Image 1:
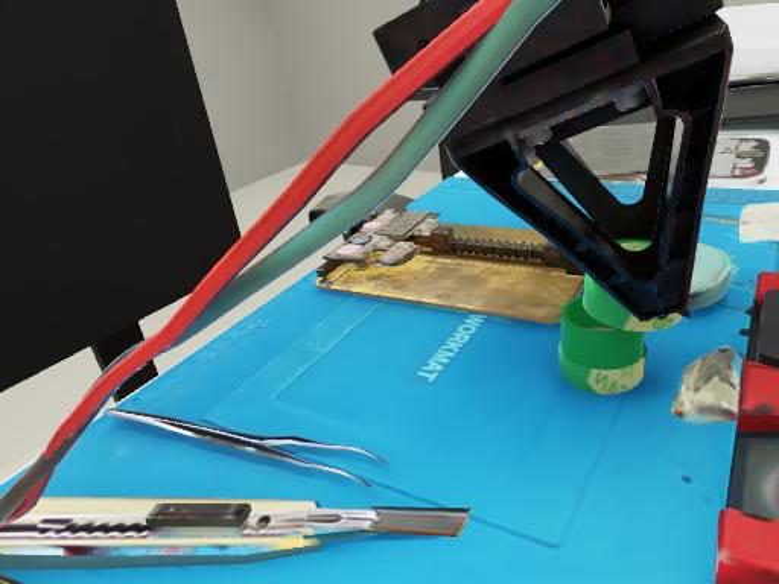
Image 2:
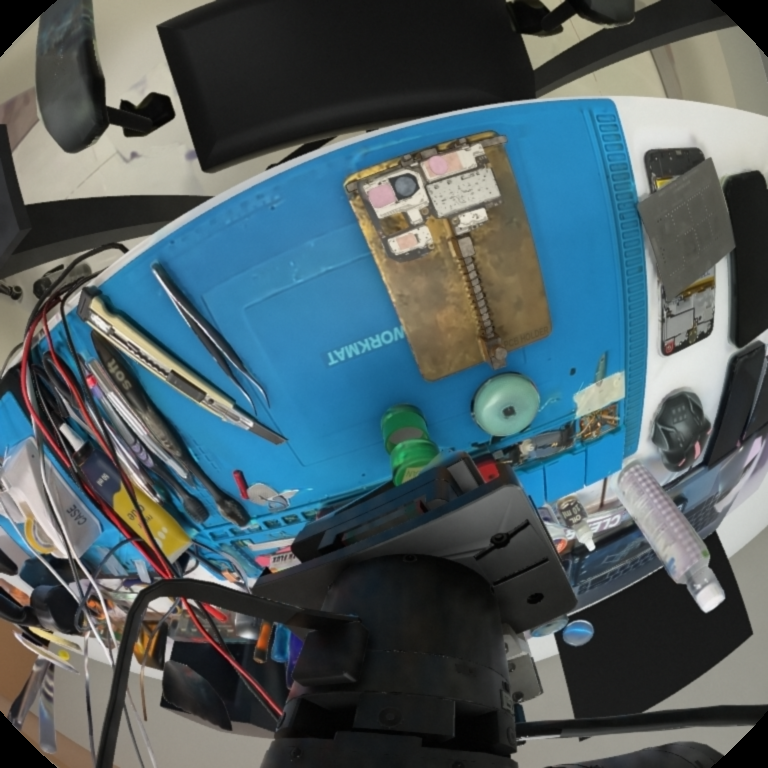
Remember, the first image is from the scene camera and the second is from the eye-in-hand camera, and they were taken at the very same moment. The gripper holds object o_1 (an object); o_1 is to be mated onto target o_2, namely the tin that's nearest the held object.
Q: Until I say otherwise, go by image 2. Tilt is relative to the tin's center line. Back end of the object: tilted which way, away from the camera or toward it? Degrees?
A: Away from the camera, 4.2°

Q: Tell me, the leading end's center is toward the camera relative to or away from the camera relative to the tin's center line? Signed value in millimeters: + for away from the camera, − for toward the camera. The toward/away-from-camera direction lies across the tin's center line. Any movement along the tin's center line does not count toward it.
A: 8

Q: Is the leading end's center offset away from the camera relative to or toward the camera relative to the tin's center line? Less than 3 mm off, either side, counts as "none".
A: away
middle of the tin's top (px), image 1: [602, 312]
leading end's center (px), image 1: [632, 305]
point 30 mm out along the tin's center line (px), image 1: [604, 227]
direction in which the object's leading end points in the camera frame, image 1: [0.09, 0.86, 0.50]
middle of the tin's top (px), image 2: [407, 443]
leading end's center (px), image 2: [415, 457]
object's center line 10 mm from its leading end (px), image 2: [417, 469]
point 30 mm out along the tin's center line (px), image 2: [415, 479]
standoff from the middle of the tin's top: 3 mm
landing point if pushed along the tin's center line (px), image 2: [414, 453]
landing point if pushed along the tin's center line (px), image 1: [631, 314]

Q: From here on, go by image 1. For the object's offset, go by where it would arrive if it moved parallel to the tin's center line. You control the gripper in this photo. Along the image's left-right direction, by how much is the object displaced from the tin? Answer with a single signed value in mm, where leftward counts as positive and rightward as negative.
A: -9 mm

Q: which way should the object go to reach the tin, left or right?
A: left
